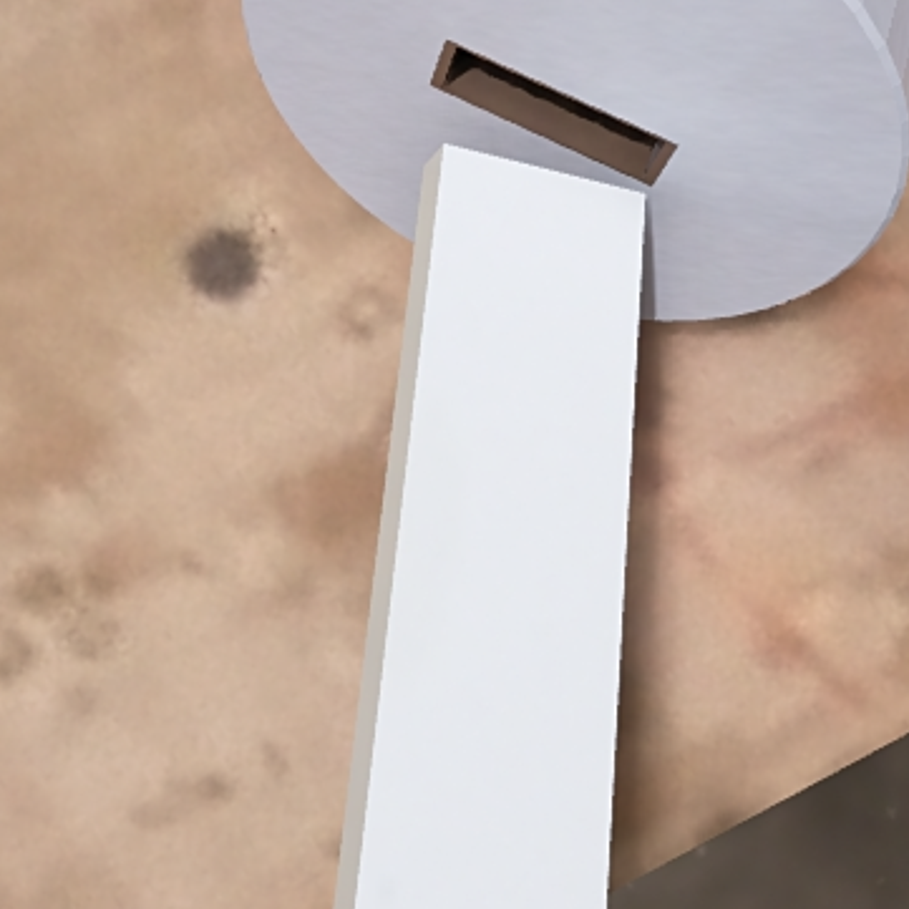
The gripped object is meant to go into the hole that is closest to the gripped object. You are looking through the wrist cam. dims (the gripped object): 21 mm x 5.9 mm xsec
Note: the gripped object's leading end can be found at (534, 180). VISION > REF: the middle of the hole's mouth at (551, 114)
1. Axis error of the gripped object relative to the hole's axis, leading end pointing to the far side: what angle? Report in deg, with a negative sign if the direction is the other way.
-11
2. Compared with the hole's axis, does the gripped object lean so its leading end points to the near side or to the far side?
near side
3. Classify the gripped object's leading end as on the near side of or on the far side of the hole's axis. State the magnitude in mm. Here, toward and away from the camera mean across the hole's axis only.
4.5 mm to the far side
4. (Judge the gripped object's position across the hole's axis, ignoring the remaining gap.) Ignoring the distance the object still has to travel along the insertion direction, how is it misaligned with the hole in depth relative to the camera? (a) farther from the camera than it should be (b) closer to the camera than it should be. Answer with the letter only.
a
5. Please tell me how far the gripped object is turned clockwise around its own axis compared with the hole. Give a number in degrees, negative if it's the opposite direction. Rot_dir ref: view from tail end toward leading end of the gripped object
+10
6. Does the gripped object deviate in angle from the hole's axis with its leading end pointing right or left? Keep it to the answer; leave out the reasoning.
left
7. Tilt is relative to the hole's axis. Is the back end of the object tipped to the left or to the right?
right
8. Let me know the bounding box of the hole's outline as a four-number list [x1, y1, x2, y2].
[441, 46, 665, 179]
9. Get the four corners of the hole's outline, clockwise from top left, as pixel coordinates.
(456, 46), (665, 141), (642, 179), (441, 88)
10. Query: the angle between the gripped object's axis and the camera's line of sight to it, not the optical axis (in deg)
66
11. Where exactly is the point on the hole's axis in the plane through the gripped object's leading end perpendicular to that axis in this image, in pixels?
(535, 149)
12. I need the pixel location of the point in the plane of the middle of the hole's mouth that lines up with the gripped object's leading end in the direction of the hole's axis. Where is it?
(549, 145)
